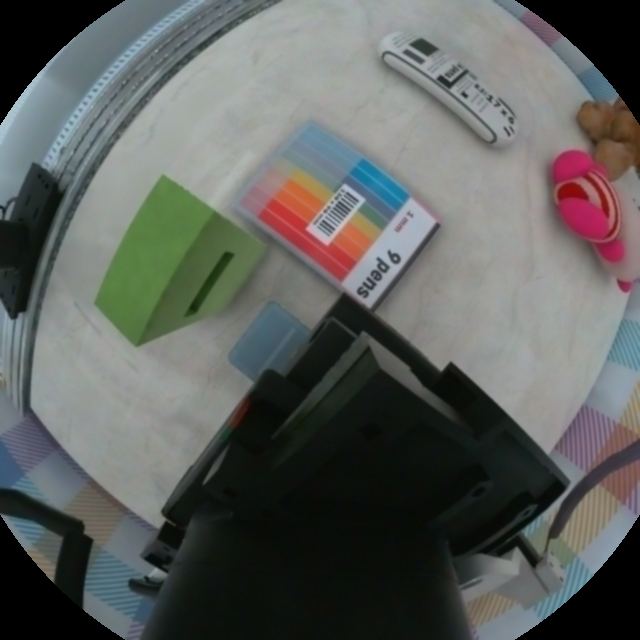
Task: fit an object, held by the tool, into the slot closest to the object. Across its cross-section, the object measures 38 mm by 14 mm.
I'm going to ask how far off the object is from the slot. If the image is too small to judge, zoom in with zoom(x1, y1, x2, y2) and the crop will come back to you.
zoom(150, 210, 320, 380)
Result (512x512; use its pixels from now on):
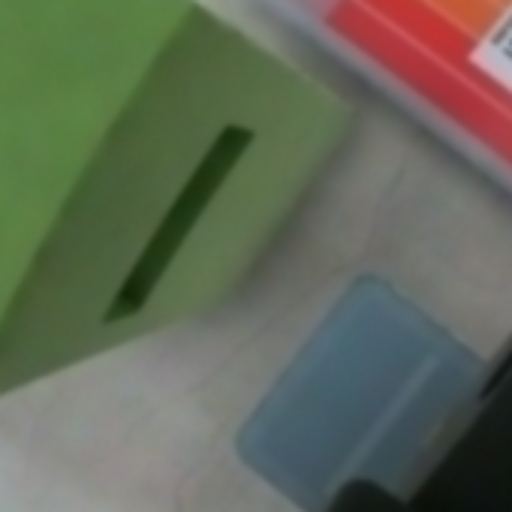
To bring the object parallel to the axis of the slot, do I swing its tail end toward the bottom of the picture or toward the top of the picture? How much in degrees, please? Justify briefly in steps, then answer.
Leading end at (301, 357)
20 mm back along its center line: (393, 432)
If it were straight, that would be at (396, 428)
The difference has a component of 4.1 px toward the bottom of the picture
At about 5.93 px/mm, that's 4.1 / 5.93 = 0.7 mm
Its tail end leans asin(0.7 / 20) = 2° that way, so its leading end points toward the top of the picture
Final answer: Up, 2°
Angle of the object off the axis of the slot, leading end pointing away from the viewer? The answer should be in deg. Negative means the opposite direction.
6
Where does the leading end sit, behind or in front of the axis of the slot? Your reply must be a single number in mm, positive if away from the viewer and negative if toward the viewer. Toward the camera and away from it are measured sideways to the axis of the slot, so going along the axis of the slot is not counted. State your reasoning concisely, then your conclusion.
Leading end at (301, 357), slot at (177, 225)
Gap along the axis ≈ 31.5 mm
Pushed straight in, it lands at (160, 246)
Its miss has a component of 0.7 px toward the viewer
Scale that way ≈ 1.7 px/mm
Offset = 0.7 / 1.7 = 0.4 mm
Final answer: -0.4
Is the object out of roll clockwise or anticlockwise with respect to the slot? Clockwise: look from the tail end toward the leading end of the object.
Clockwise
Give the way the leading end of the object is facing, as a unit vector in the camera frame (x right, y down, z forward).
[-0.79, -0.62, -0.01]
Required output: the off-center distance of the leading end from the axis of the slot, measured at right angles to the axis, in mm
4.7 mm
